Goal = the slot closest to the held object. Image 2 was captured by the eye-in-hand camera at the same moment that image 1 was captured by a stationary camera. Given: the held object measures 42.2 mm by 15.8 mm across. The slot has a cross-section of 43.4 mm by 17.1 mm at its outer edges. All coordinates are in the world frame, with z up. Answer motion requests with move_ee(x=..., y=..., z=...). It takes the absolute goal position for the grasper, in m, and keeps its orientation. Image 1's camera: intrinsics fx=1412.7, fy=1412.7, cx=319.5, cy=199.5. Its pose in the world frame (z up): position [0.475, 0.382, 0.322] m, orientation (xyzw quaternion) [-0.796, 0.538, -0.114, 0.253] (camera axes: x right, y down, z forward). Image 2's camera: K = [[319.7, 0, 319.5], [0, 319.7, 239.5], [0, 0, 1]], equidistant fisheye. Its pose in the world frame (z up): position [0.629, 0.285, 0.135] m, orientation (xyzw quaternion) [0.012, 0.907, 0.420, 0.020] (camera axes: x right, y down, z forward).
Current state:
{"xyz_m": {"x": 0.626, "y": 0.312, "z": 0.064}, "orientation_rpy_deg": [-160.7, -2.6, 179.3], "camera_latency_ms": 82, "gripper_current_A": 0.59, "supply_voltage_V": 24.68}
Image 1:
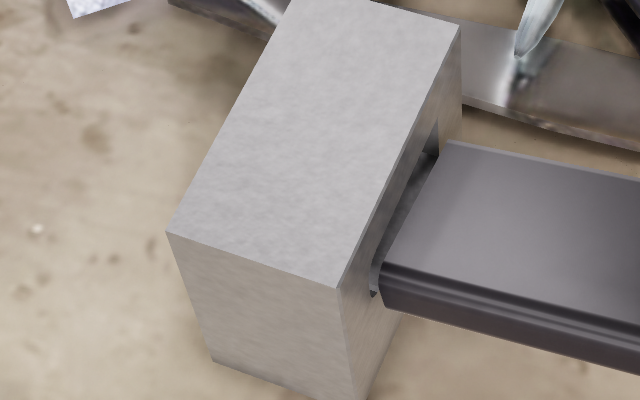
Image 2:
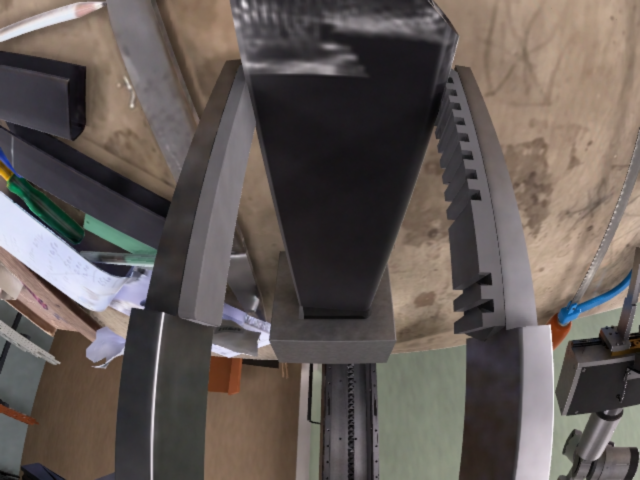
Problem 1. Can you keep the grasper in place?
move_ee(x=0.626, y=0.312, z=0.064)

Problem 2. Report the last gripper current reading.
0.59 A
